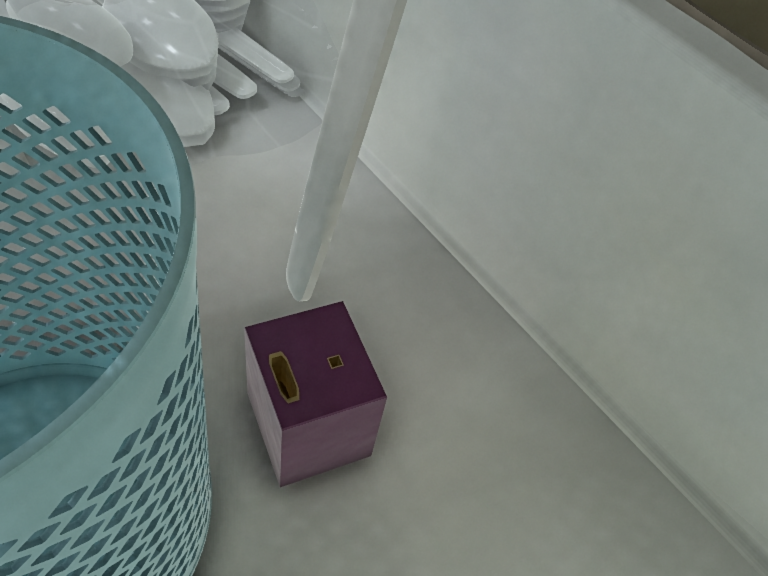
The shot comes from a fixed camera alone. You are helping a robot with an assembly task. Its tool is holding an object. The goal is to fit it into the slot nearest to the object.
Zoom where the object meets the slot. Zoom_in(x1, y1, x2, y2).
zoom_in(110, 180, 440, 510)
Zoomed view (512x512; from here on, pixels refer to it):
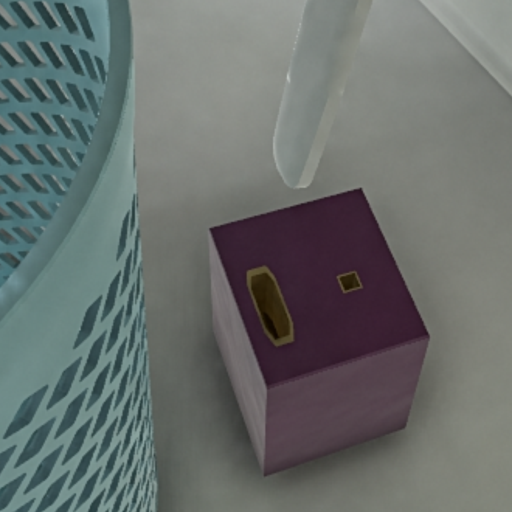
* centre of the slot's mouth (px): [270, 305]
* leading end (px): [287, 175]
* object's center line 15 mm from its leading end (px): [315, 80]
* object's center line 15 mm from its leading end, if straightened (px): [291, 99]
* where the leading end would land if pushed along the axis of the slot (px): [280, 311]
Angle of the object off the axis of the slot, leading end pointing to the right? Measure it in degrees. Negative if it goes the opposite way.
-10.8
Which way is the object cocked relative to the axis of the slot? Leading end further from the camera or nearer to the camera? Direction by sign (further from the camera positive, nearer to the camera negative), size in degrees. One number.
-15.3
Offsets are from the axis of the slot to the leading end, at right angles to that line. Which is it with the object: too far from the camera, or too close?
Too close to the camera, 1.0 mm.
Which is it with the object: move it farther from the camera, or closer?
Move it farther from the camera, 1.0 mm.
